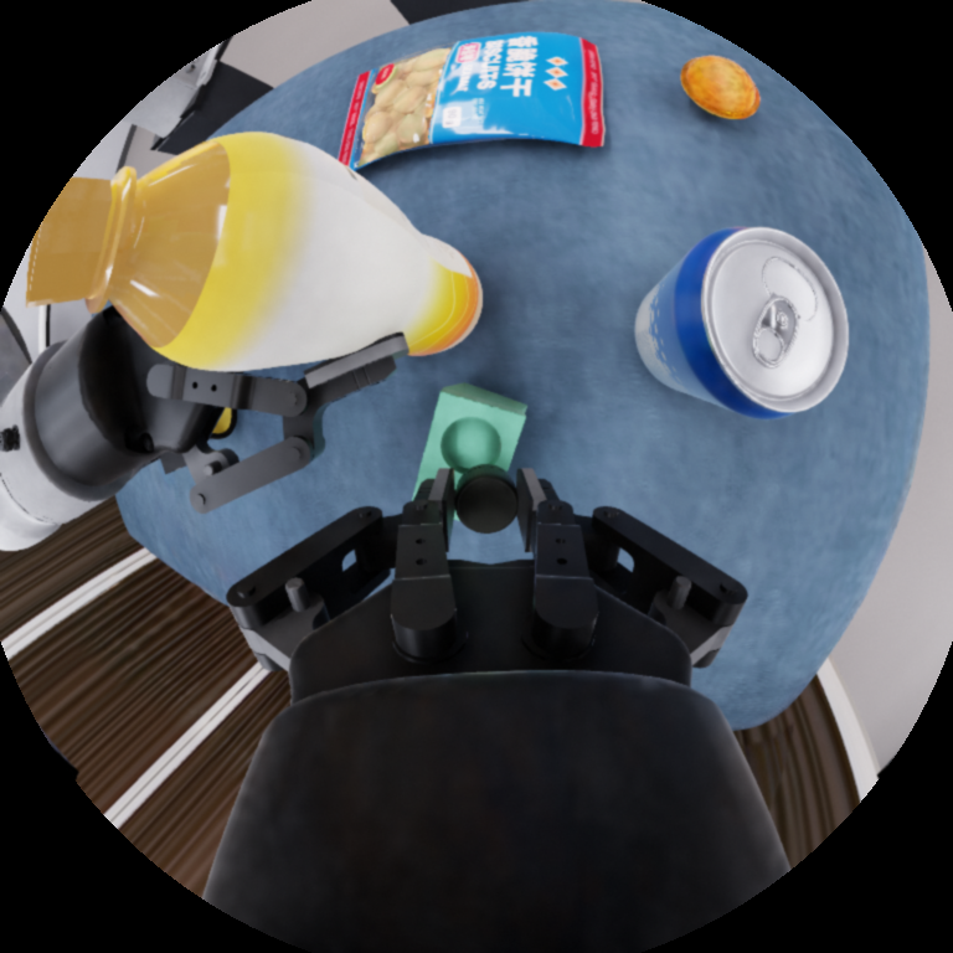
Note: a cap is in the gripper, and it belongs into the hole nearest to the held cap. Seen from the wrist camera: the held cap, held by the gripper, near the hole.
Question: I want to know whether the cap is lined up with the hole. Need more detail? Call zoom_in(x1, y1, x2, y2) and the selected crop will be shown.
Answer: zoom_in(400, 370, 600, 570)
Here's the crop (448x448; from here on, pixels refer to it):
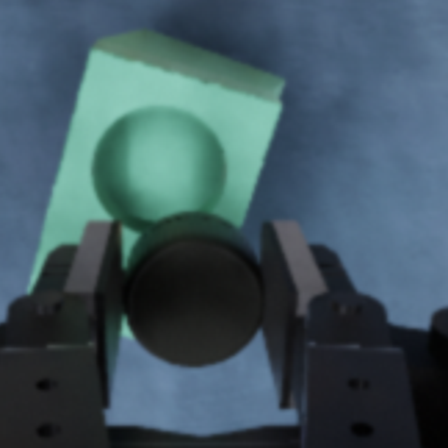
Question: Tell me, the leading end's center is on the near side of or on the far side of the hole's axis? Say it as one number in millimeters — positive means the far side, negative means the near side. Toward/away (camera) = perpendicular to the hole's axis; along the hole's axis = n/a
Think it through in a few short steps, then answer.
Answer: Leading end at [191, 273], hole at [159, 172]
Gap along the axis ≈ 14.3 mm
Pushed straight in, it lands at [190, 249]
Its miss has a component of 78.3 px to the far side
Scale that way ≈ 4.12 px/mm
Offset = 78.3 / 4.12 = 19.0 mm
Answer: +19.0
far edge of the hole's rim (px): [161, 236]
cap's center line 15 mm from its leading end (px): [195, 303]
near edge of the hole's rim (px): [156, 105]
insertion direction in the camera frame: [-0.01, -0.35, 0.94]
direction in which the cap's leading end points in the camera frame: [-0.02, -0.35, 0.94]
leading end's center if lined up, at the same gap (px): [158, 191]
